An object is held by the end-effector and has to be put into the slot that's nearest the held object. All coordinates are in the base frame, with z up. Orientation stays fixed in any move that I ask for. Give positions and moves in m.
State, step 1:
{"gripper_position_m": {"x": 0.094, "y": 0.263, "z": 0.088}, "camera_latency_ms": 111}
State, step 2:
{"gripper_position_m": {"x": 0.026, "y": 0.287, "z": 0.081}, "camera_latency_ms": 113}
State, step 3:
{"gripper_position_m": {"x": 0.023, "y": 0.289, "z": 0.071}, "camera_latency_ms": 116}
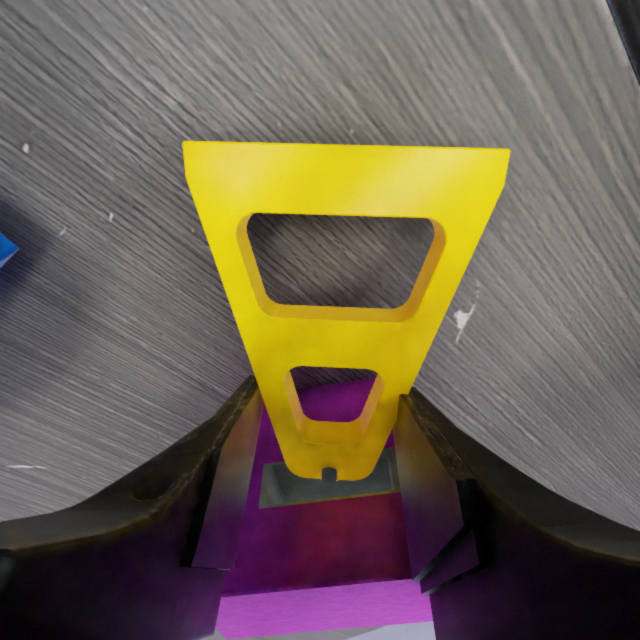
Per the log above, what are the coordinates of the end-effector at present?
{"x": 0.023, "y": 0.289, "z": 0.071}
